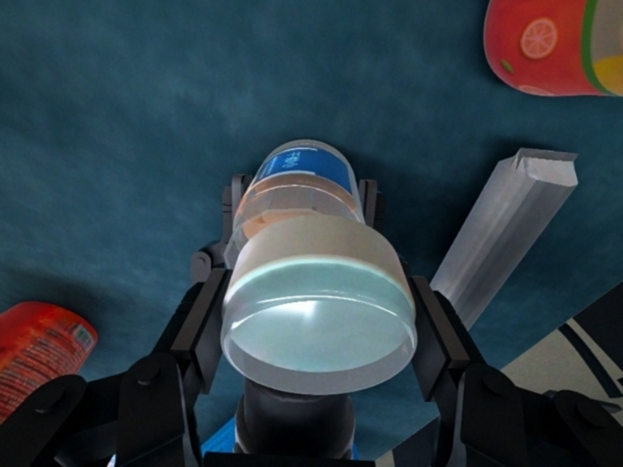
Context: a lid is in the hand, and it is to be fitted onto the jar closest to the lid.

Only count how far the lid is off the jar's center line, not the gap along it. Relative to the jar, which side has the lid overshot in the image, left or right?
Right
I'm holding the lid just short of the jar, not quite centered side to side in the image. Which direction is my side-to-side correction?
Leftward.
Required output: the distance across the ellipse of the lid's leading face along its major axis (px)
164
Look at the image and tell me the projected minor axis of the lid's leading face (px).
113
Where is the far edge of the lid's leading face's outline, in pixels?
(312, 327)
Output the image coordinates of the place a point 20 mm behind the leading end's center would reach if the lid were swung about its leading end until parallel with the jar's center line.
(316, 321)
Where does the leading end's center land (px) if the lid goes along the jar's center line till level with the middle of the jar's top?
(317, 274)
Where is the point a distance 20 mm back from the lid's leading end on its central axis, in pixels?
(317, 323)
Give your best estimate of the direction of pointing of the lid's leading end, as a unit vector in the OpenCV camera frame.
[0.01, -0.61, 0.79]
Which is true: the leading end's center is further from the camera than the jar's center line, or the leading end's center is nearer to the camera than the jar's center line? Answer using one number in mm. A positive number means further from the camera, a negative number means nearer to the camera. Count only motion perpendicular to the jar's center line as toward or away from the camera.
2
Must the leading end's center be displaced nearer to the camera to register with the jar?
Yes
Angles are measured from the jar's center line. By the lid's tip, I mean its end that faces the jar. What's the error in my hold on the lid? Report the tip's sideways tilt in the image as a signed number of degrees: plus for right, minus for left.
-2°
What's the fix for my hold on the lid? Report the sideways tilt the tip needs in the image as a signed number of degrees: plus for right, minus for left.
2°
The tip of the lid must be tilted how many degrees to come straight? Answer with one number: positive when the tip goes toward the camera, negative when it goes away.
-3°
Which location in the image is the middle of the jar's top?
(295, 269)
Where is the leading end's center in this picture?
(317, 281)
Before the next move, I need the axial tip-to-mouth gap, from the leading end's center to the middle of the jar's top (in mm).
4
